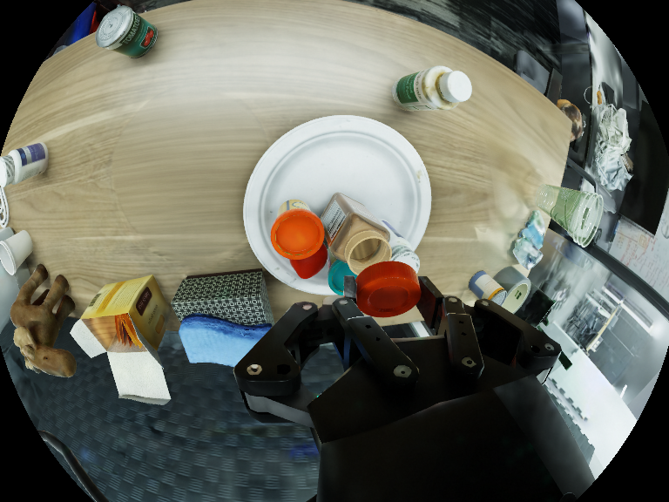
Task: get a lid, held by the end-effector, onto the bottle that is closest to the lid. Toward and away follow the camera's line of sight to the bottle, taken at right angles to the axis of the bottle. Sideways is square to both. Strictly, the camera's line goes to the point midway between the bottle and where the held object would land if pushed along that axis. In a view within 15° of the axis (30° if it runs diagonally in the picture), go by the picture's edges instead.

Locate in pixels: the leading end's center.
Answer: (386, 283)
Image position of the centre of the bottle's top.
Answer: (370, 257)
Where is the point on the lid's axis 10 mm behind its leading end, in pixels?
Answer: (388, 295)
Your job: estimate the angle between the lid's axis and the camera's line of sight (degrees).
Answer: 50°
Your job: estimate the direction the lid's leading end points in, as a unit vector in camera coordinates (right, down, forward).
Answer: [0.01, -0.65, 0.76]
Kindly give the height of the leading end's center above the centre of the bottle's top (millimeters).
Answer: 32.8 mm
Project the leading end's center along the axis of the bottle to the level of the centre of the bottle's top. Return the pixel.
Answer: (371, 259)
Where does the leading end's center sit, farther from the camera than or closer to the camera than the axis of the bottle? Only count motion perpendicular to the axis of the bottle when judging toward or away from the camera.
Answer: Farther
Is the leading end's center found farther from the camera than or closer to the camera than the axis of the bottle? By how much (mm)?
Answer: Farther, 2.2 mm
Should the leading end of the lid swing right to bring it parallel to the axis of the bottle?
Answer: No
